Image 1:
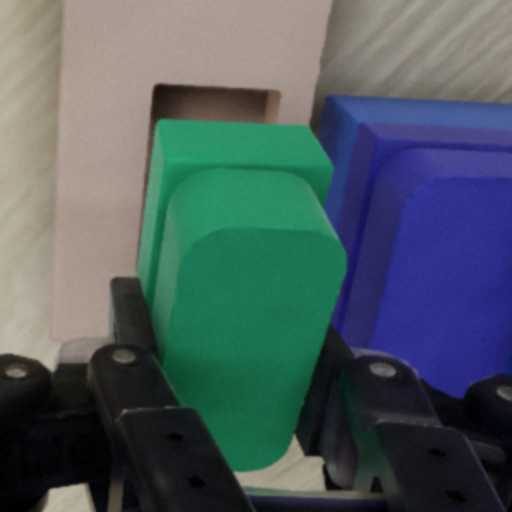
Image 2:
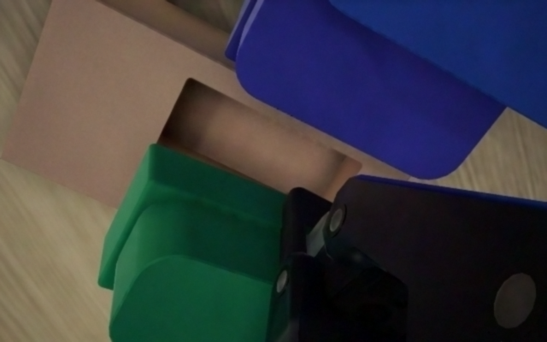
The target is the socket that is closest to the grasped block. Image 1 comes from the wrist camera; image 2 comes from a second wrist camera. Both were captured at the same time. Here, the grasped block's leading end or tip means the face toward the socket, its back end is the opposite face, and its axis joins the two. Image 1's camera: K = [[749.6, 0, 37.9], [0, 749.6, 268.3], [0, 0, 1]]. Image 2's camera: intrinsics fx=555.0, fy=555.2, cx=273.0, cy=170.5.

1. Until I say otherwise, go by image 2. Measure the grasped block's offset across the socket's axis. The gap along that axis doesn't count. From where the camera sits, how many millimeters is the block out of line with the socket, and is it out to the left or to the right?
3 mm, to the left

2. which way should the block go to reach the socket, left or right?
right

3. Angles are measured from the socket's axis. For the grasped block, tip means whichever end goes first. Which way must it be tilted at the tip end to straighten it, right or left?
right
